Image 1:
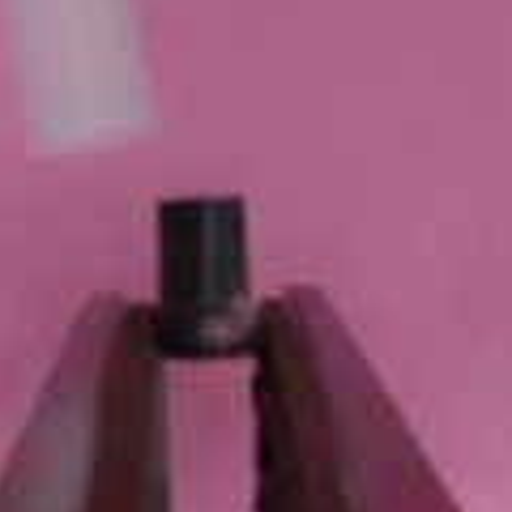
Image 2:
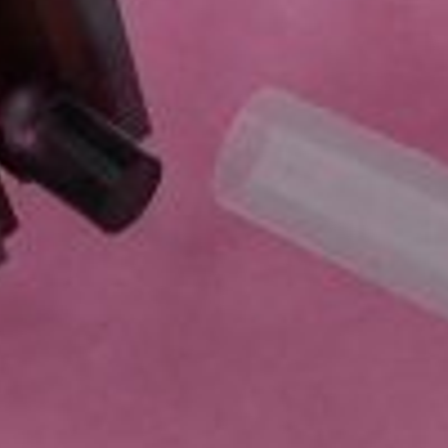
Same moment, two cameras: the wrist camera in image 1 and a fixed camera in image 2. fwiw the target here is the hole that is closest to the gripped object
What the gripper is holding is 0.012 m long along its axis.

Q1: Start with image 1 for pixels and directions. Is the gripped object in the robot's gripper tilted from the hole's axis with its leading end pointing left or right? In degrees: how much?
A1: right, 9°
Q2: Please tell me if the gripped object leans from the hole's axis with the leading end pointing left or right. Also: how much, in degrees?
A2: right, 9°
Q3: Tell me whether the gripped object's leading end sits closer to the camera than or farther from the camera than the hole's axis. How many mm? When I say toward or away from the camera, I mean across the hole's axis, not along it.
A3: farther, 2.6 mm
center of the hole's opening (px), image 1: (94, 140)
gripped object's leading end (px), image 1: (200, 200)
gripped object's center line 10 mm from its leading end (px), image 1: (206, 329)
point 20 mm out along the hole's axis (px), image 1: (148, 401)
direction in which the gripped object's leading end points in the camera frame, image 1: [-0.05, -0.99, -0.15]
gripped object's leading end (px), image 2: (131, 195)
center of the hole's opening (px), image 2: (246, 144)
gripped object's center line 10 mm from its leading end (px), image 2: (36, 127)
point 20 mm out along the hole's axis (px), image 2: (28, 40)
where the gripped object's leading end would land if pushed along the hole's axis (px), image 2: (199, 231)
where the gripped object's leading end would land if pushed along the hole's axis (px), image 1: (184, 126)
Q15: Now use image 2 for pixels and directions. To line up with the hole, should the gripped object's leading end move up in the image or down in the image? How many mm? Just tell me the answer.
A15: up, 7.3 mm
